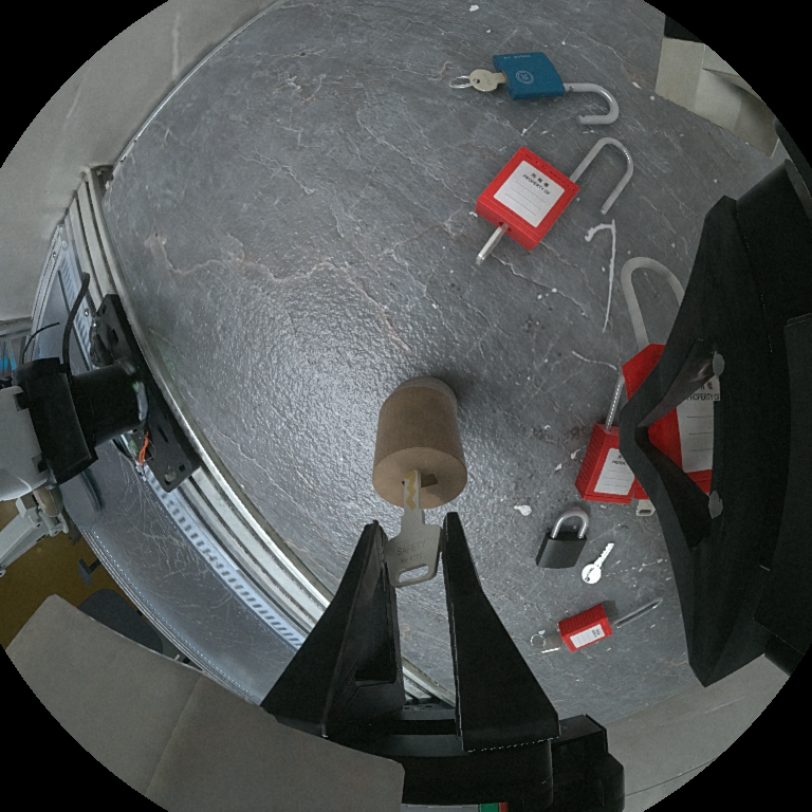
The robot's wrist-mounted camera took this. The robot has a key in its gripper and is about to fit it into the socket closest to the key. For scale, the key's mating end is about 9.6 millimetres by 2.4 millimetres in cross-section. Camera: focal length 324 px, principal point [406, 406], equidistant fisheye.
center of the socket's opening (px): [420, 482]
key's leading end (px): [411, 472]
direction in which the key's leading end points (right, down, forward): [0.01, -0.56, 0.83]
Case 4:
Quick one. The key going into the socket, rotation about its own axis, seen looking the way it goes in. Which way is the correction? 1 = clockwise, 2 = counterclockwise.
1
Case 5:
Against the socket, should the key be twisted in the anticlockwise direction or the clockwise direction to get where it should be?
clockwise
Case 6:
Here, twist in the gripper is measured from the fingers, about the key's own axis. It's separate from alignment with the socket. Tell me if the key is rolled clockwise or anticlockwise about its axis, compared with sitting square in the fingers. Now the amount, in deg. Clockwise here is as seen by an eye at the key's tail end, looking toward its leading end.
17° anticlockwise
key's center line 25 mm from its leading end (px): [412, 518]
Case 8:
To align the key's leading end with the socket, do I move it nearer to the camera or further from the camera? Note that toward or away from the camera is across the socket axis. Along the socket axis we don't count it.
further
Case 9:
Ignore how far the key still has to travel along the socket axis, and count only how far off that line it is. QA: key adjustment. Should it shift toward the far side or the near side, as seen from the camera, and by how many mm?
Far side, 7 mm
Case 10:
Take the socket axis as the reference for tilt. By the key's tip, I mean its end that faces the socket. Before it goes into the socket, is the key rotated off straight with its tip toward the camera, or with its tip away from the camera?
It's rotated with its tip away from the camera.
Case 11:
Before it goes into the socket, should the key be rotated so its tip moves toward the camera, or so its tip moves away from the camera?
It should be rotated so its tip moves toward the camera.
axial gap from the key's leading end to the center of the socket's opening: 0 mm
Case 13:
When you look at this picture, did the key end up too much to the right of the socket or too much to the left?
left
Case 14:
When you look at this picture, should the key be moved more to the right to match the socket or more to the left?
right
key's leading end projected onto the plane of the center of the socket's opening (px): [411, 472]
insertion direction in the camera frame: [0.00, -0.60, 0.80]
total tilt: 3°
